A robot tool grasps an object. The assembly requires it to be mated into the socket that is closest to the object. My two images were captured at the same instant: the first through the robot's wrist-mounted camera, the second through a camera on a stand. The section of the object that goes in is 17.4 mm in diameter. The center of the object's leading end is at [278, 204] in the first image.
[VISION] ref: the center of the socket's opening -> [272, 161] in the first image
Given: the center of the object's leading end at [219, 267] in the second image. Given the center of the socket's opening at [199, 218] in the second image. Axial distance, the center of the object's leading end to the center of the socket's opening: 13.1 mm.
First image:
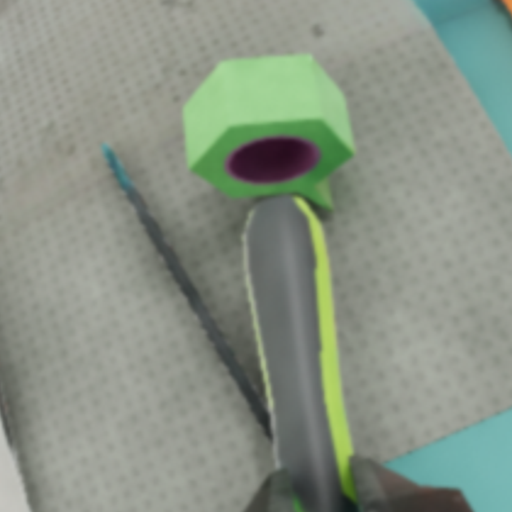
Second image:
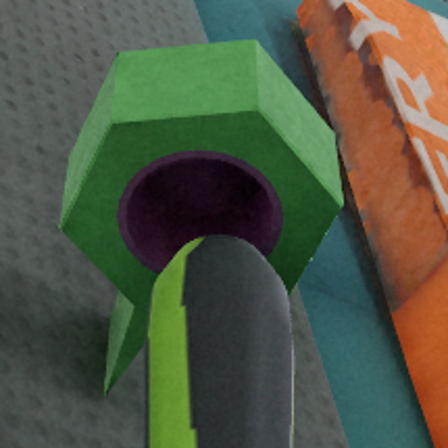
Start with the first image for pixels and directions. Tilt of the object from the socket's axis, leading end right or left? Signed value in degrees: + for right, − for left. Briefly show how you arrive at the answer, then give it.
Leading end at [278, 204]
50 mm back along its center line: [312, 431]
If it were straight, that would be at [310, 431]
The difference has a component of 2.0 px right
At about 5.03 px/mm, that's 2.0 / 5.03 = 0.4 mm
Its rear end leans asin(0.4 / 50) = 0° that way
=> 0
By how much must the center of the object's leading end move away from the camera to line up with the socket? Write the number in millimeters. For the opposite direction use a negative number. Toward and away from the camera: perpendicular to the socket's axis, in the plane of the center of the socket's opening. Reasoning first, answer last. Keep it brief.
The first image: leading end at [278, 204], socket at [272, 161]
The second image: leading end at [219, 267], socket at [199, 218]
Let g be the gap along the axis, d the offset away from the first image's camera, and s the offset to the right in the first image
s ≈ -0.1 mm
In the first image it looks 9.6 mm out along the axis: 0.87 g + 0.5 d = 9.6
In the second image it looks 2.5 mm across the axis (right is positive): -0.73 d + 0.68 s = 2.5
Solving: g = 13.1 mm, d = -3.5 mm
=> 3.5
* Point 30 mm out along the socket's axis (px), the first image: [289, 281]
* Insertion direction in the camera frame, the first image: [-0.13, -0.97, 0.21]
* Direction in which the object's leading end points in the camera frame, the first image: [-0.14, -0.97, 0.20]
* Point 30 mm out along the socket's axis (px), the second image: [199, 376]
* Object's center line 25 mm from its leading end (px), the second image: [221, 413]
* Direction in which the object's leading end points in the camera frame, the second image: [0.06, -0.47, 0.88]
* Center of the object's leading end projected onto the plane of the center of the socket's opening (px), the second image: [218, 204]
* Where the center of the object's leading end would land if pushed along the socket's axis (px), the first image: [271, 153]
